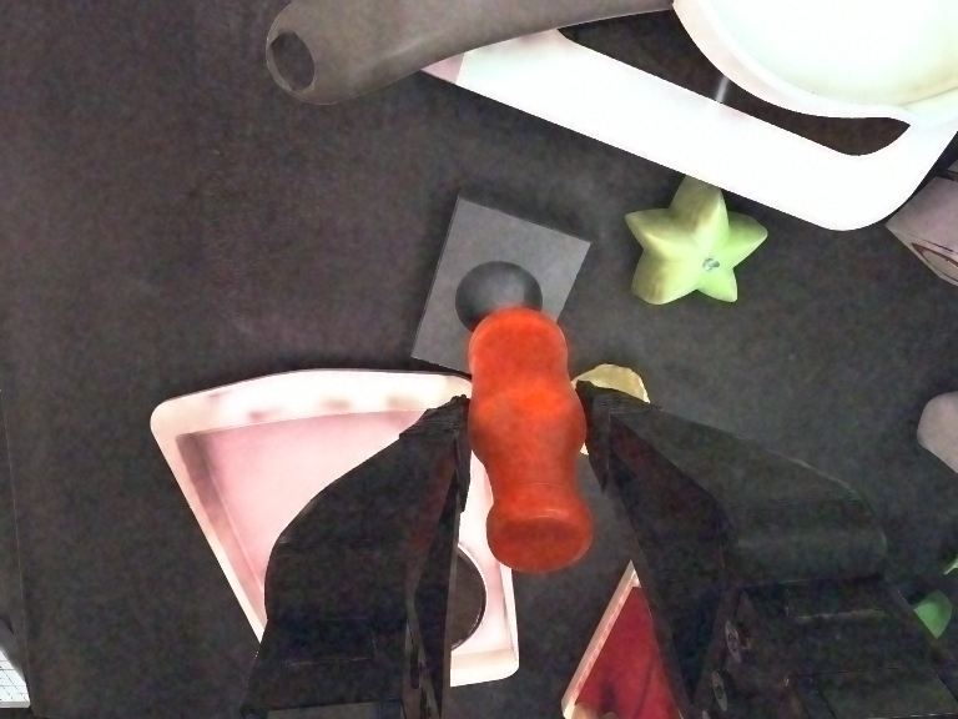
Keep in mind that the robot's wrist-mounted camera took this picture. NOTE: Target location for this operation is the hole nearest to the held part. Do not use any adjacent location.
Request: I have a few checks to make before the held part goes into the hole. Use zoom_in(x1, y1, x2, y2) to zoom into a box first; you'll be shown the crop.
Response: zoom_in(270, 210, 680, 620)
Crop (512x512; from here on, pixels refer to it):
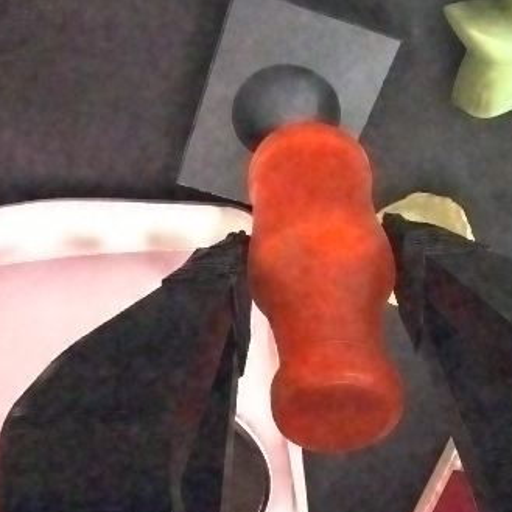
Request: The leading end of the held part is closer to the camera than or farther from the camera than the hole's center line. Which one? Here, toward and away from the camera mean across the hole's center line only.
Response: Farther
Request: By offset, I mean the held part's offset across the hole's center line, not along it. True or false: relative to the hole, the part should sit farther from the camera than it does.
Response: False
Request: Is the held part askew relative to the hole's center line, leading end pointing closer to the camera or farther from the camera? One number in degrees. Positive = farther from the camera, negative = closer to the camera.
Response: -4
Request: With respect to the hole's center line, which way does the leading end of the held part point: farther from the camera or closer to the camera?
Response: Closer
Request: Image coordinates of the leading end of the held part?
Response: x=308, y=171
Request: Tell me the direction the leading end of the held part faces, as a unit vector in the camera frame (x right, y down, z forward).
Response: [-0.01, -0.53, 0.85]
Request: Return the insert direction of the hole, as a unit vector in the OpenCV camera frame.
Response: [0.01, -0.48, 0.88]
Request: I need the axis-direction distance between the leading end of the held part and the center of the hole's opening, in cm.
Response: 3.0
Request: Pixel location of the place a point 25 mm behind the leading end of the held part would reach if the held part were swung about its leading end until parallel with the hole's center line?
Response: x=314, y=223
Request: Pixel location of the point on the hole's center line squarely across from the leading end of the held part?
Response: x=289, y=161
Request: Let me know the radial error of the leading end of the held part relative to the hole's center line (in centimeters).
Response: 0.6
